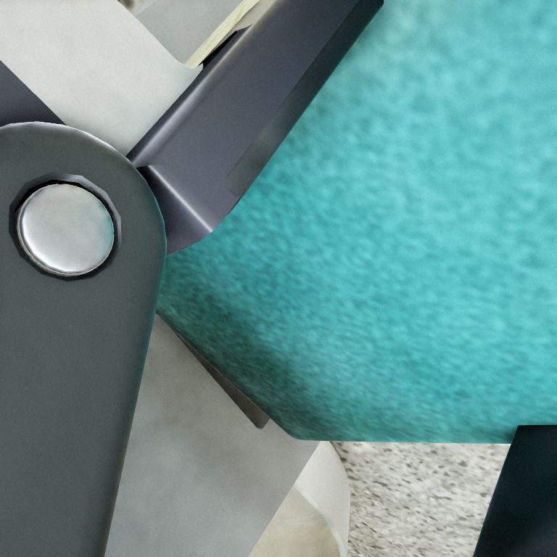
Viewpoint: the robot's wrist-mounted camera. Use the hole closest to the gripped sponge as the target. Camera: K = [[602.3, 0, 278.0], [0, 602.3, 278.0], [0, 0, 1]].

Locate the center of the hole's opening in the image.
[198, 298]
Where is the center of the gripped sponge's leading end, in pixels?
[203, 306]
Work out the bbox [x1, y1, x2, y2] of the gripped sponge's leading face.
[72, 163, 320, 433]
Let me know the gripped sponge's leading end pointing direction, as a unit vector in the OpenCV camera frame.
[-0.60, 0.20, 0.78]
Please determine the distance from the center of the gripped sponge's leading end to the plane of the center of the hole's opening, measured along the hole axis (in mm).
9
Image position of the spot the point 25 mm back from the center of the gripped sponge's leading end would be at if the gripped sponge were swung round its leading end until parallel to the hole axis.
[278, 310]
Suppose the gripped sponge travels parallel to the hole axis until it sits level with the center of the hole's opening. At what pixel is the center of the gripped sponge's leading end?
[180, 304]
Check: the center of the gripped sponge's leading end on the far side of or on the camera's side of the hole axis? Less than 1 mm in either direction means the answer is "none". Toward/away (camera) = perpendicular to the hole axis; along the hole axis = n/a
camera's side
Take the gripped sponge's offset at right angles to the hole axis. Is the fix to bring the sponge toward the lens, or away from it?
Away from the lens, 5 mm.
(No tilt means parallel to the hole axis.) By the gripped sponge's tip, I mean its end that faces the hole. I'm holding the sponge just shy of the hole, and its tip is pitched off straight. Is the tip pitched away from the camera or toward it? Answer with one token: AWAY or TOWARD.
AWAY
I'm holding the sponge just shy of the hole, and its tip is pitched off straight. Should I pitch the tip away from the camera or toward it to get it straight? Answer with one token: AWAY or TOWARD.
TOWARD
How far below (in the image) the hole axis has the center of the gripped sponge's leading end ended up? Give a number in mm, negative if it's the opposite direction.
+2
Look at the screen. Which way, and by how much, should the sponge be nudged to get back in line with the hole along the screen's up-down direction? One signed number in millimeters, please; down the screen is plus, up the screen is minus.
-2 mm
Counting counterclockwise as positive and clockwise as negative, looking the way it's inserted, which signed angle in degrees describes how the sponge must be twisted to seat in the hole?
-3.0°
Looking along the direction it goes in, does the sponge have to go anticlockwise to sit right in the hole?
No
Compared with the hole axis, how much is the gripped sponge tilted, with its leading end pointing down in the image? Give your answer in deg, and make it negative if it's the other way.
+11.3
